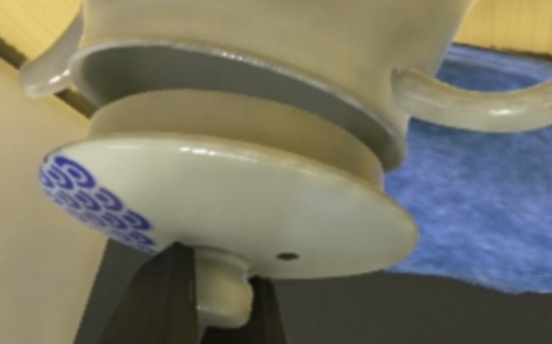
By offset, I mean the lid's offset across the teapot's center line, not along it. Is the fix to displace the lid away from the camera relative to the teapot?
Yes

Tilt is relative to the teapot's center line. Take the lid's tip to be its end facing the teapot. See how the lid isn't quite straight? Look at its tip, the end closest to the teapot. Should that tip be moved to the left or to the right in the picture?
Right

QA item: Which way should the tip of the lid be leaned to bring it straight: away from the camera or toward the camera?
The tip should be leaned 7° toward the camera.

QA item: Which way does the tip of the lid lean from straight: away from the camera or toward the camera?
The tip leans 7° away from the camera.

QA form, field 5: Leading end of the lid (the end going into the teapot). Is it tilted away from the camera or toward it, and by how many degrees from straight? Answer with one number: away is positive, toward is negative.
7°

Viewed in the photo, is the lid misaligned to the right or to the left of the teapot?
Right
